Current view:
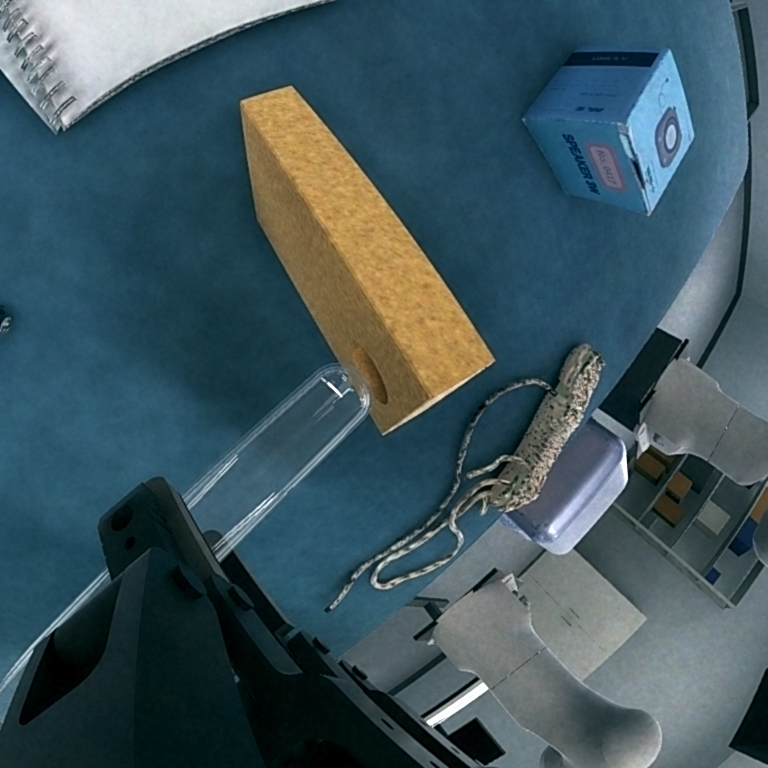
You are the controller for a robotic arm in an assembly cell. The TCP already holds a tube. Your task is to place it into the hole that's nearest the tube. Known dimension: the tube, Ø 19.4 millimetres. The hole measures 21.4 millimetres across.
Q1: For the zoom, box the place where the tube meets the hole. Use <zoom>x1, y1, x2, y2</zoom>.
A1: <zoom>200, 280, 510, 590</zoom>
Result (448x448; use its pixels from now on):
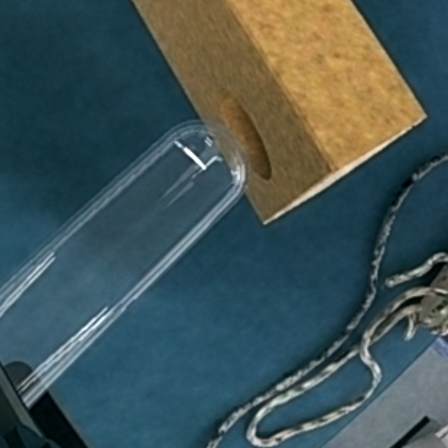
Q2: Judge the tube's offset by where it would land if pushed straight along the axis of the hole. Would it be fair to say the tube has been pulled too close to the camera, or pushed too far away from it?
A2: pushed
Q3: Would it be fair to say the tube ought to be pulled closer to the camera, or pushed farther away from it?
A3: pulled
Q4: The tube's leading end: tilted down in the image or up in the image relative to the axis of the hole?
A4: Up
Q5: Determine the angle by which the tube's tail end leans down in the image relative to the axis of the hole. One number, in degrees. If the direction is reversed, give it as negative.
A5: 13
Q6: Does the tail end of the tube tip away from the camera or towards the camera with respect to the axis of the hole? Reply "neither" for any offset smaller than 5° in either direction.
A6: Towards
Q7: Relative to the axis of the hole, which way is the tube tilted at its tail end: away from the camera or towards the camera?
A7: Towards
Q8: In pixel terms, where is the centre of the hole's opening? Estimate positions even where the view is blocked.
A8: (243, 134)
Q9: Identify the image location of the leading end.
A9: (232, 138)
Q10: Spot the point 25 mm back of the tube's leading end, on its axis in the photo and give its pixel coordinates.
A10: (146, 219)
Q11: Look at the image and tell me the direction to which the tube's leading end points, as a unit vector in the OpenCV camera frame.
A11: [0.63, -0.62, 0.47]
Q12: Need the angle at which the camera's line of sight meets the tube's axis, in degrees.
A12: 64°
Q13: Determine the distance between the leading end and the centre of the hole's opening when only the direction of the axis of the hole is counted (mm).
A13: 2.0 mm
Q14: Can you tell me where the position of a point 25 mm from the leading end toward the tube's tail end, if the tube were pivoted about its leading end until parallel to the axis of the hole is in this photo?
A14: (125, 197)
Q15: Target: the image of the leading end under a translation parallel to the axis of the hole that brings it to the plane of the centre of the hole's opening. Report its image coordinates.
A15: (240, 134)
